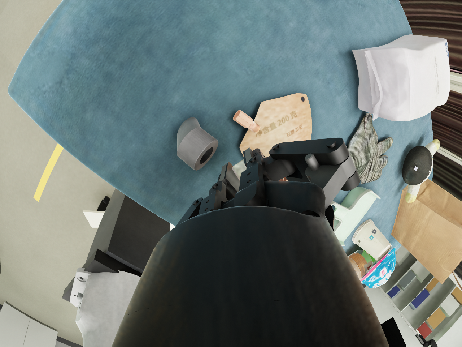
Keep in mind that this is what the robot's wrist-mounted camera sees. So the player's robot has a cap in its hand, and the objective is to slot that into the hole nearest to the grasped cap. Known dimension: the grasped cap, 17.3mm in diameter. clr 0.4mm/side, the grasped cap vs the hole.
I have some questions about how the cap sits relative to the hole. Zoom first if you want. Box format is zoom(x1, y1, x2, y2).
zoom(190, 100, 290, 200)
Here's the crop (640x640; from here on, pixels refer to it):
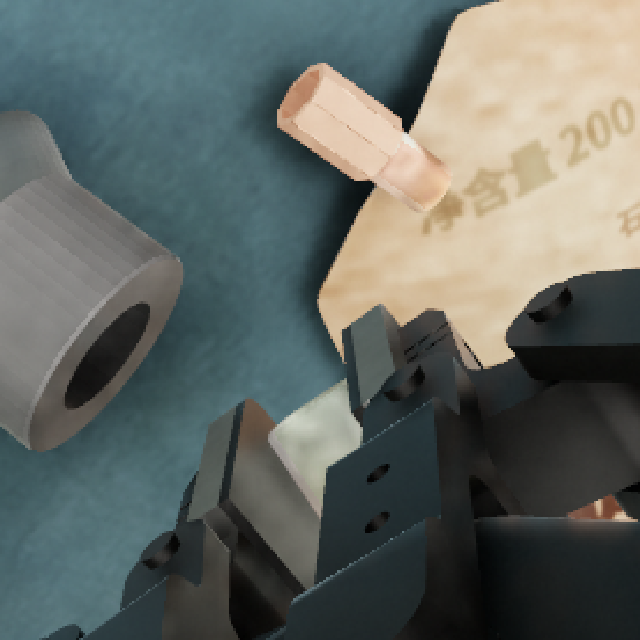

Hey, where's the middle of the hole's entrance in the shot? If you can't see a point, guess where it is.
(107, 356)

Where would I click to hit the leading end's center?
(316, 401)

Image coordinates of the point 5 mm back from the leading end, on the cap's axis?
(336, 431)

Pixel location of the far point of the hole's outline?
(123, 365)

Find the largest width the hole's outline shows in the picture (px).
132 px

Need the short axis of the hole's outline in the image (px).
37 px

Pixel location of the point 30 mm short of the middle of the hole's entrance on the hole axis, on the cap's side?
(277, 488)

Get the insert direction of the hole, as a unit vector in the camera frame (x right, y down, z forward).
[-0.78, -0.61, 0.13]

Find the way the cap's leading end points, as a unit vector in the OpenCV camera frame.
[-0.55, -0.83, 0.05]

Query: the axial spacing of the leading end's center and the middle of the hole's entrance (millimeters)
26 mm

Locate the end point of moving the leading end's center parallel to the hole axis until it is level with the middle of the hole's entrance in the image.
(172, 292)

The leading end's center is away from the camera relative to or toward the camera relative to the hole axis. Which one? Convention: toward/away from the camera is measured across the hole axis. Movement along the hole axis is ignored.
Away

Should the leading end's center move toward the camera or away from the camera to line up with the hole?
Toward

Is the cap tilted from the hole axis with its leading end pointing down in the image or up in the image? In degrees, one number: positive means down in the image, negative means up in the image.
-19

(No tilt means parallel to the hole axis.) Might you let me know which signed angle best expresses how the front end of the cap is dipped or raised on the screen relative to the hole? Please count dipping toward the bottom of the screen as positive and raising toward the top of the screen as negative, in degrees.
-19°

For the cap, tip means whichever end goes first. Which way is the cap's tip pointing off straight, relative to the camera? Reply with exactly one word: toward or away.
toward
